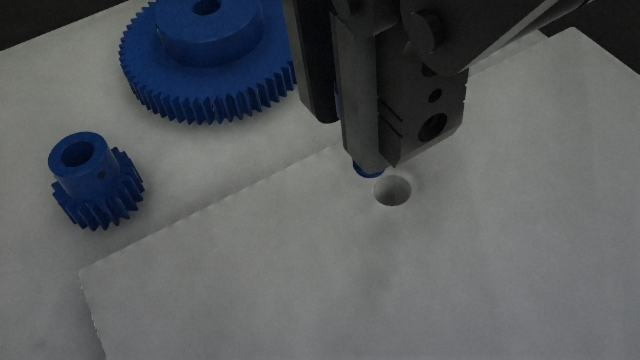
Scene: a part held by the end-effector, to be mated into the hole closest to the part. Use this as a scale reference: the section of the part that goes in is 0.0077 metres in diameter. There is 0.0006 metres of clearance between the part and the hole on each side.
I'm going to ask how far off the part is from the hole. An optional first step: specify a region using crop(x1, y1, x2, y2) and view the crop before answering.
crop(300, 110, 420, 230)
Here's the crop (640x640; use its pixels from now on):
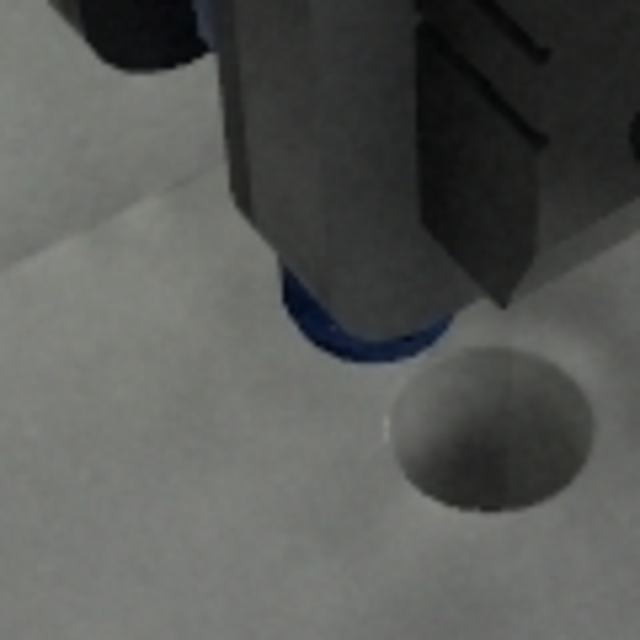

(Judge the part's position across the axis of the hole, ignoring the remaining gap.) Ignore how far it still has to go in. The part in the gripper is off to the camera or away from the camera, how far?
Away from the camera, 1.5 mm.
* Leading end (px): (370, 293)
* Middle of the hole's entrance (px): (489, 425)
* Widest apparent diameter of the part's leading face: 179 px
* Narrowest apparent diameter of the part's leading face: 140 px
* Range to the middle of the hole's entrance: 14.8 cm
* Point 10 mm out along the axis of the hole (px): (489, 288)
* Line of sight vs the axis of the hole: 36 deg
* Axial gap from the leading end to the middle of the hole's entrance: 7.9 mm
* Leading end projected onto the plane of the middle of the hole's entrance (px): (375, 400)
